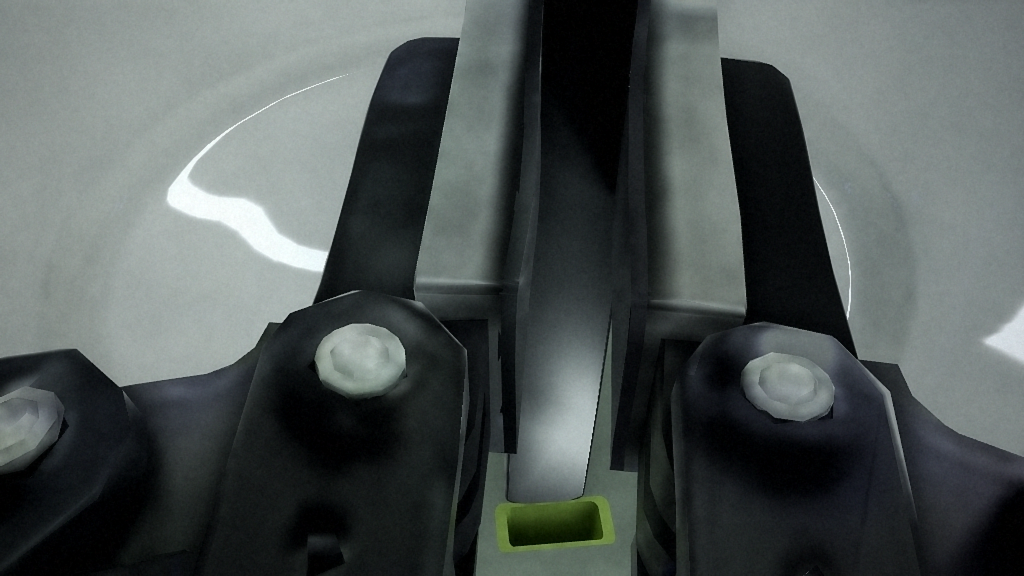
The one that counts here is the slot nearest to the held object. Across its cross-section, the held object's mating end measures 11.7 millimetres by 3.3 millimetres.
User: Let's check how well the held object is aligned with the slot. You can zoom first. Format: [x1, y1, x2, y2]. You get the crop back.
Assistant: [300, 126, 750, 576]
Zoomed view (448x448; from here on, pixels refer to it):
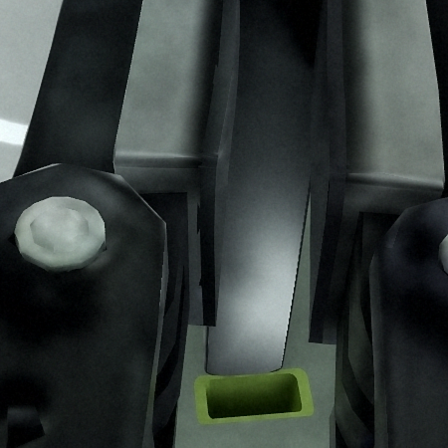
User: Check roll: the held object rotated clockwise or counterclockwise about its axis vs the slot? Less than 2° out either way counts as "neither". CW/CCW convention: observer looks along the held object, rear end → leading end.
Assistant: neither
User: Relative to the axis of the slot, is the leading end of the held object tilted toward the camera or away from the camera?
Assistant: Toward
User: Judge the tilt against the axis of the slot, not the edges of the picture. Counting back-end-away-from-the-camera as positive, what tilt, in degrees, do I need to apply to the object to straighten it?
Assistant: -4 degrees
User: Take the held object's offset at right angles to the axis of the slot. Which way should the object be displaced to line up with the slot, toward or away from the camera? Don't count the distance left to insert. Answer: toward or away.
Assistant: away
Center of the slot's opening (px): (253, 395)
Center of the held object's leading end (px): (242, 366)
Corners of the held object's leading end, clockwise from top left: (202, 359), (279, 355), (282, 372), (204, 377)
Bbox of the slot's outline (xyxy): [204, 372, 303, 419]
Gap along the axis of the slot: 23.7 mm
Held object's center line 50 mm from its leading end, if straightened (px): (259, 99)
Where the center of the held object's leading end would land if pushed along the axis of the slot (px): (237, 446)
